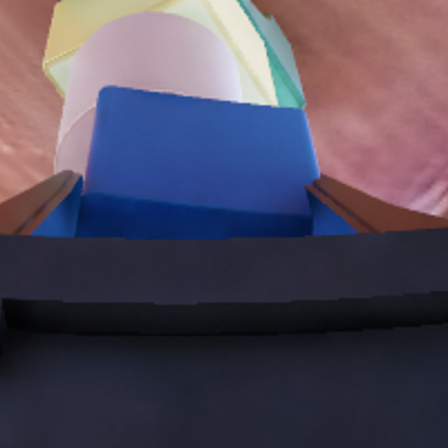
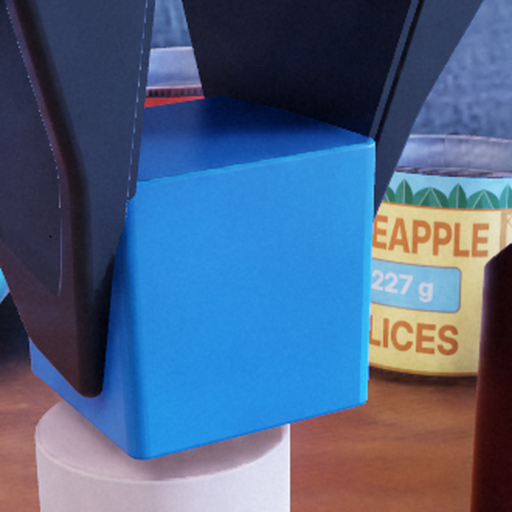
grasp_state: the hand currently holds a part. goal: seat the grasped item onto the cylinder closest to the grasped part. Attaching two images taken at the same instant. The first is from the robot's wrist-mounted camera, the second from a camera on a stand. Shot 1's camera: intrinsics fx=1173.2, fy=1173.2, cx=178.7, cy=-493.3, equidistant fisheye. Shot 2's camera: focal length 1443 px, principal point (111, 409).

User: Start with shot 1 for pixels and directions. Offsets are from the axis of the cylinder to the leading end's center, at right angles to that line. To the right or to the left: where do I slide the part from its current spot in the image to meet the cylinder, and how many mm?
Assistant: To the left, 5.0 mm
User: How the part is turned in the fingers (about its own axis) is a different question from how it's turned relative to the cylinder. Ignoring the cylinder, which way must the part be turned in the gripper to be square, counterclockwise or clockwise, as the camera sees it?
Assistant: It must be turned counterclockwise in the gripper.
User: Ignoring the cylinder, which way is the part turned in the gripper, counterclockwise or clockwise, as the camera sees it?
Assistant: It's turned clockwise in the gripper.
